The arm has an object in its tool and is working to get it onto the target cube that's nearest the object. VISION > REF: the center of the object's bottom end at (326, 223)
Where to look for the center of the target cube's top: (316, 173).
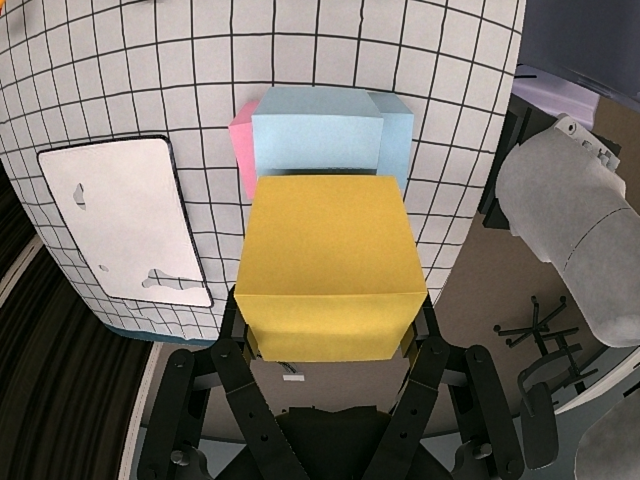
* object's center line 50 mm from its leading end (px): (328, 298)
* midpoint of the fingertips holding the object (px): (328, 284)
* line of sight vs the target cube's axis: 28.9 degrees
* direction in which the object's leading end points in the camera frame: [-0.01, -0.75, 0.67]
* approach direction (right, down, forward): [-0.01, -0.66, 0.75]
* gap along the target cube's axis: 14.0 mm
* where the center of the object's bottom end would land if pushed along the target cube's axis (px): (325, 209)
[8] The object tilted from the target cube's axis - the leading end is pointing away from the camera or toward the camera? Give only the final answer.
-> toward
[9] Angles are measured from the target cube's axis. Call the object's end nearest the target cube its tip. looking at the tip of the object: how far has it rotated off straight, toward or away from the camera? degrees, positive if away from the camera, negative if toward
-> -6.9°
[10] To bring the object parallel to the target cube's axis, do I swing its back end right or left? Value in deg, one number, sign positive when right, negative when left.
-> +0.4
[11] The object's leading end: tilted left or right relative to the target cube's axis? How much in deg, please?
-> right, 0.4 degrees
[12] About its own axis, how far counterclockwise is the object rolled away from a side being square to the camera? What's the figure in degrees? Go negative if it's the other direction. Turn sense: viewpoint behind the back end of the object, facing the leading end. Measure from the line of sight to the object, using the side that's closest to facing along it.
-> -2.1
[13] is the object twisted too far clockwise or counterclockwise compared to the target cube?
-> counterclockwise
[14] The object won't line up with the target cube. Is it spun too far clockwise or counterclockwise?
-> It's spun 2.3° too far counterclockwise.
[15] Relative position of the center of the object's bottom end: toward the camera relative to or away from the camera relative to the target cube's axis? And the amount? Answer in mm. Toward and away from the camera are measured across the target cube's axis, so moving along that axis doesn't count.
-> away, 25.3 mm
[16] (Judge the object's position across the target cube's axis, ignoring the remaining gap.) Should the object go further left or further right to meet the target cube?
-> left
